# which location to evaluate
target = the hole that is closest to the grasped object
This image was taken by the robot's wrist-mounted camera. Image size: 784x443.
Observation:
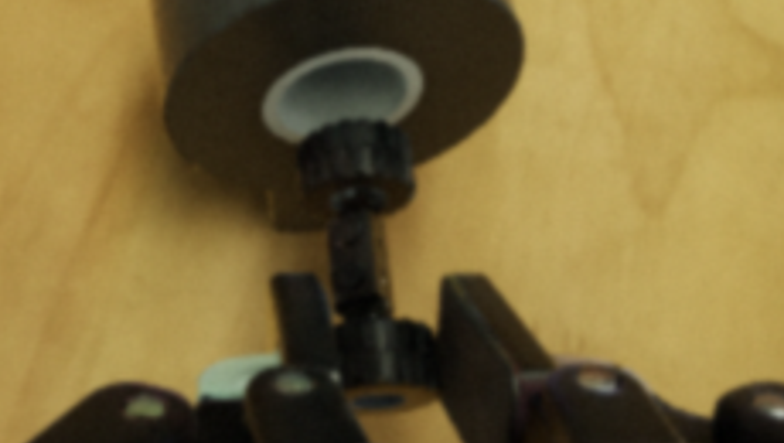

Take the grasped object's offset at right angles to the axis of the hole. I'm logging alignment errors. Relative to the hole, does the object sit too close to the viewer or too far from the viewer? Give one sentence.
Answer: It sits too far from the viewer.

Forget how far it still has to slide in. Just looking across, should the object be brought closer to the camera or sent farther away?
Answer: closer

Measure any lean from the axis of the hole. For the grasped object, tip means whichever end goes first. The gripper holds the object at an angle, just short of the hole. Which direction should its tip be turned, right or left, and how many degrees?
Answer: Left, 6 degrees

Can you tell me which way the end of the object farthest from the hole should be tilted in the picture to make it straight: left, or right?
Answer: Right
